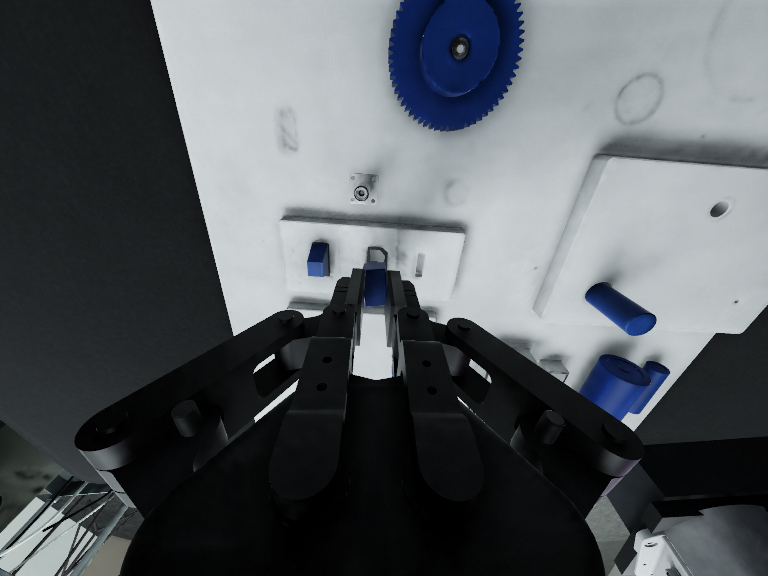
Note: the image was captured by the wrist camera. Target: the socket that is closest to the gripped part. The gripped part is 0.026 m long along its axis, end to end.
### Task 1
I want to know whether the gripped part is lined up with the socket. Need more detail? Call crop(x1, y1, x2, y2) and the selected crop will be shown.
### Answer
crop(310, 230, 410, 330)
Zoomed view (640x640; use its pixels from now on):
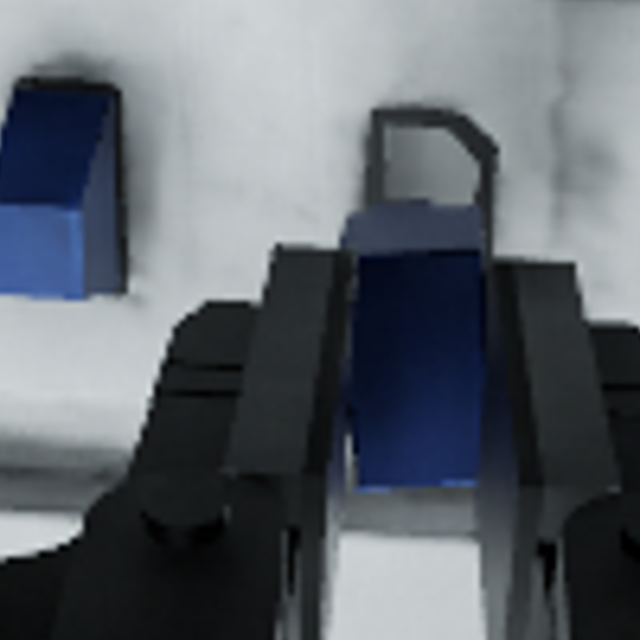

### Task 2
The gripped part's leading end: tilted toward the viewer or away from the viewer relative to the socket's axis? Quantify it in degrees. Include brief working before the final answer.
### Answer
If it were straight, the gripped part would be seen about 26° from end-on
It's seen about 17° from end-on
Its back end leans 26 - 17 = 9° toward the viewer, so its leading end points away from the viewer
Answer: away, 9°

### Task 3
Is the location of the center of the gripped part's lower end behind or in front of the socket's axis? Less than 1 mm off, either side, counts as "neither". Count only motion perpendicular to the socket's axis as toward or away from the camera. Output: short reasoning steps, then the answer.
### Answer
Leading end at [424, 286], socket at [428, 211]
Gap along the axis ≈ 12.8 mm
Pushed straight in, it lands at [428, 232]
Its miss has a component of 20.6 px away from the viewer
Scale that way ≈ 8.86 px/mm
Offset = 20.6 / 8.86 = 2.3 mm
Answer: behind

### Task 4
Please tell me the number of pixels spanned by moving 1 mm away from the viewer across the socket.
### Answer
8.9

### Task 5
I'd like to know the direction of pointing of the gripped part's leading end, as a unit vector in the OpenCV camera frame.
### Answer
[0.00, -0.33, 0.94]

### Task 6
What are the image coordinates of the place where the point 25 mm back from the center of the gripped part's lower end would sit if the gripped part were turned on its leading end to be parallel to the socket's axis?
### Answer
[414, 414]
